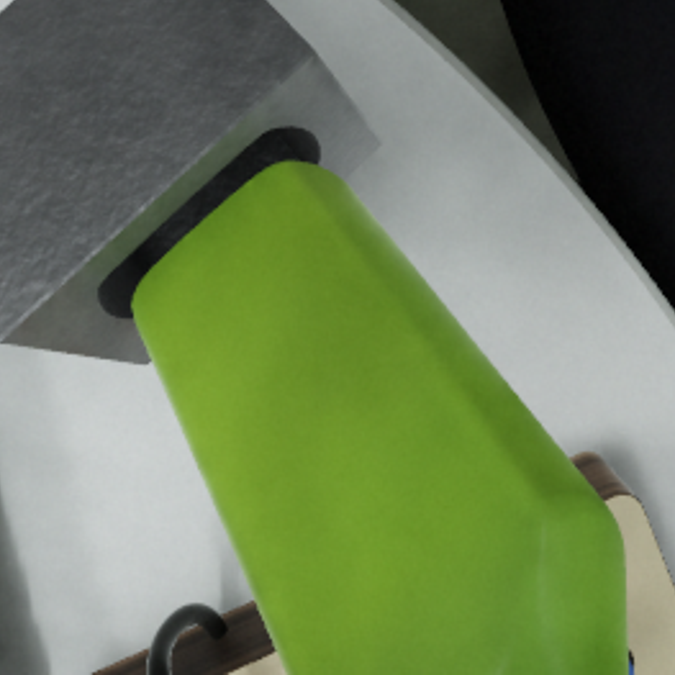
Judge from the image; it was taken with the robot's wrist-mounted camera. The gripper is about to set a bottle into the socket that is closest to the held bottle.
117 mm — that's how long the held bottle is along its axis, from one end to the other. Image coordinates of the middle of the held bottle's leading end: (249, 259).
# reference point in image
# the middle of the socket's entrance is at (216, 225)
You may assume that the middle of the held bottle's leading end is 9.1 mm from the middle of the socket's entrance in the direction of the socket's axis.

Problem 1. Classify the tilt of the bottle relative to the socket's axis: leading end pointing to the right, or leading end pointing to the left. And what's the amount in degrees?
5° right
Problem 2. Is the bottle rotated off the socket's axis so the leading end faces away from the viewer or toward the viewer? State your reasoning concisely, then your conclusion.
If it were straight, the bottle would be seen about 70° from end-on
It's seen about 44° from end-on
Its rear end leans 70 - 44 = 26° toward the viewer, so its leading end points away from the viewer
Final answer: Away
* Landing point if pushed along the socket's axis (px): (220, 223)
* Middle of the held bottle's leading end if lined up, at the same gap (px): (246, 261)
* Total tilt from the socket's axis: 27°
